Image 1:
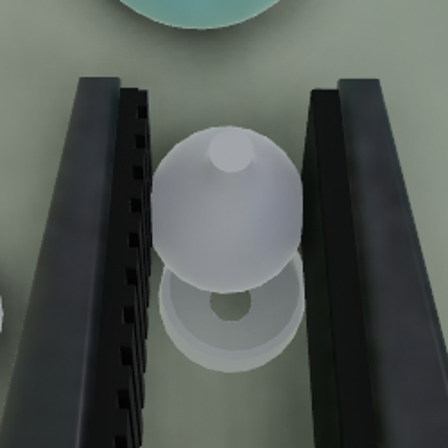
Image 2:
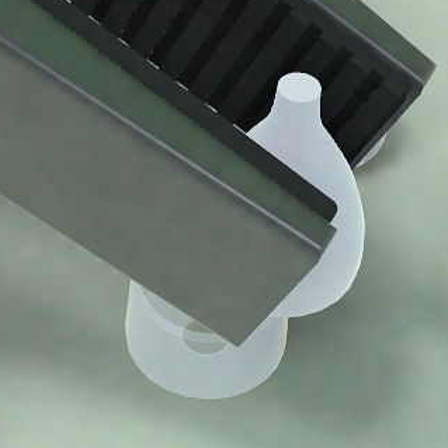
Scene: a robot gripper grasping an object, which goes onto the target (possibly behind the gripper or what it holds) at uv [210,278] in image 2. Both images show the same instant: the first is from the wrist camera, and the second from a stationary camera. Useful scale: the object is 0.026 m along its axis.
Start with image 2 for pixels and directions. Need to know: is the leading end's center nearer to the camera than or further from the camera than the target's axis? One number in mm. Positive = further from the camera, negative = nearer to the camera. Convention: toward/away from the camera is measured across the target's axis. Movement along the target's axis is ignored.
-1.2

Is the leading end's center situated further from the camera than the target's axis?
No

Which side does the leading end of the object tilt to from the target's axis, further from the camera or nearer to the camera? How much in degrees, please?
1 deg nearer

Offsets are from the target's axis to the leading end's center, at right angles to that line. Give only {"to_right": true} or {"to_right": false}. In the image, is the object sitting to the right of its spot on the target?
{"to_right": true}

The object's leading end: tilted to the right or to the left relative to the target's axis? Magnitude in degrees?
0 deg
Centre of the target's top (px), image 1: [234, 285]
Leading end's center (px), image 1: [225, 217]
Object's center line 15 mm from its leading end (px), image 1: [228, 182]
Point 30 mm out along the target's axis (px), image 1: [248, 227]
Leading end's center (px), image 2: [275, 254]
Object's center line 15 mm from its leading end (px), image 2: [288, 163]
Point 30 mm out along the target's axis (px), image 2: [227, 95]
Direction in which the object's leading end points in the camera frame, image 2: [-0.08, 0.60, 0.79]
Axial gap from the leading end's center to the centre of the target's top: 6.9 mm
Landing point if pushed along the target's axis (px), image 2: [270, 292]
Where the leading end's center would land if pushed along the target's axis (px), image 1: [223, 230]

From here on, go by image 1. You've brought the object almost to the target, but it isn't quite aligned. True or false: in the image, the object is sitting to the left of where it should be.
True

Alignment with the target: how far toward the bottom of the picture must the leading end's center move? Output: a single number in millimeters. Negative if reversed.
7.3

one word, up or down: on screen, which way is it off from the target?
up
